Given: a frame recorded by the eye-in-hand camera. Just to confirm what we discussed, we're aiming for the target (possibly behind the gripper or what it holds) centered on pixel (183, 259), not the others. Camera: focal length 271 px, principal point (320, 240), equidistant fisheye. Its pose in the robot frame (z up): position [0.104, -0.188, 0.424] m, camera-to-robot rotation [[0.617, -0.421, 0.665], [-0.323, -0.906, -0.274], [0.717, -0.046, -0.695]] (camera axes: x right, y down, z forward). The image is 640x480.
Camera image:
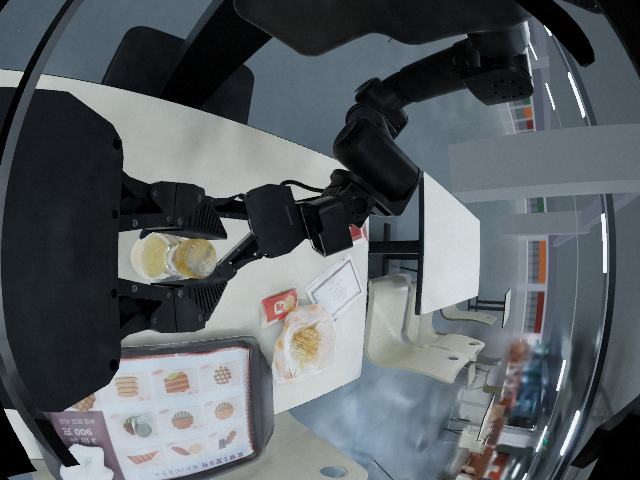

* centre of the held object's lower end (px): (190, 258)
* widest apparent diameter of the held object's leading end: 39 px
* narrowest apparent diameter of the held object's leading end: 31 px
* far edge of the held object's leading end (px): (205, 259)
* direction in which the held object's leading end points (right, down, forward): [-0.87, 0.04, 0.49]
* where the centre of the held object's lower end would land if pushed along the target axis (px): (183, 258)
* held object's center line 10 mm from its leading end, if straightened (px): (194, 258)
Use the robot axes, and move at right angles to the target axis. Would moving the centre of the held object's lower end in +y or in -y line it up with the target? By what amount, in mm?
0.9 mm -y
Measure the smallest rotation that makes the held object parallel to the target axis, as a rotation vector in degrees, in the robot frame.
[-6, -13, 0]
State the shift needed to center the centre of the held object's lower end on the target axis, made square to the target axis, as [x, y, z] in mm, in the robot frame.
[-0.3, -0.9, 0.0]
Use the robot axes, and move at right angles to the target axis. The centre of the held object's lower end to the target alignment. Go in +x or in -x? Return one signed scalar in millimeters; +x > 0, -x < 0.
-0.3
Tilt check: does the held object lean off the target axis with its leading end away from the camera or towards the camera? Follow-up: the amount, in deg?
15° towards
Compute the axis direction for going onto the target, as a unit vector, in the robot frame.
[0.00, 0.00, -1.00]
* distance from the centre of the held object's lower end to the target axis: 1.0 mm
